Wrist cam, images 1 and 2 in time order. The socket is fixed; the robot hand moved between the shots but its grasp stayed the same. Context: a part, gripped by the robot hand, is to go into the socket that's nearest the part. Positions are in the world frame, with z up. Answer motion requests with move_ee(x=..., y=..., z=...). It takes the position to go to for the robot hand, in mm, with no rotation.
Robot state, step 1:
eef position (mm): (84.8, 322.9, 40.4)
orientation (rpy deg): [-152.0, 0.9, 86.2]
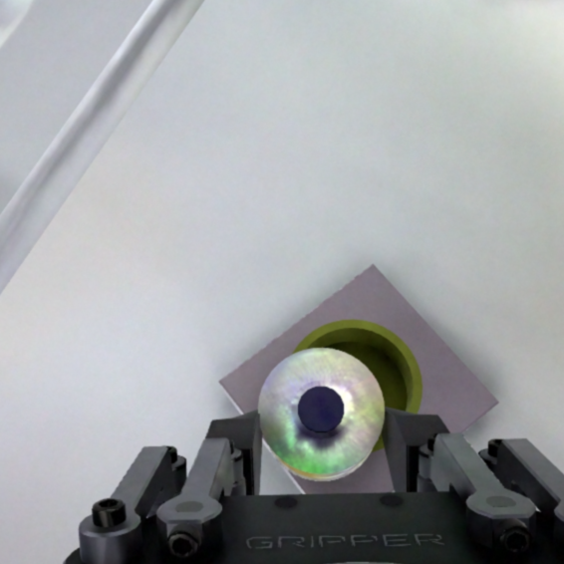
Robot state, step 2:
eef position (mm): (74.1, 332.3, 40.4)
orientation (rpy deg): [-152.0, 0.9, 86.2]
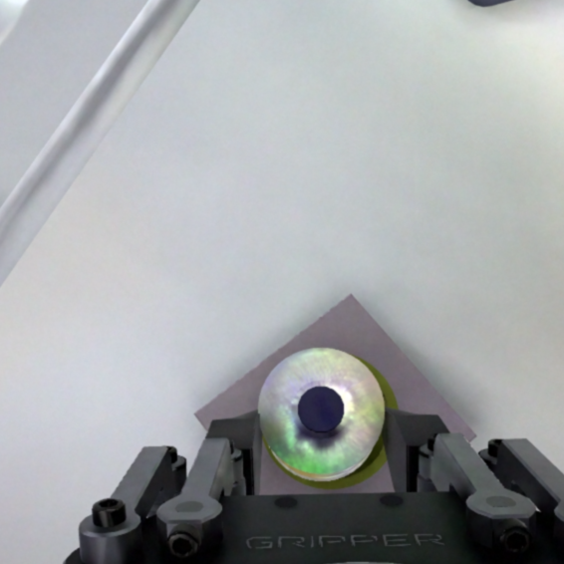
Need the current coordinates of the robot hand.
(74.1, 332.3, 40.4)
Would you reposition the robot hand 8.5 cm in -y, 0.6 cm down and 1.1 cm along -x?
move_ee(x=63.1, y=247.3, z=34.4)
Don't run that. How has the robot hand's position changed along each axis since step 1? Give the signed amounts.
(-10.7, 9.4, 0.0)
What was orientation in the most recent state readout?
[-152.0, 0.9, 86.2]
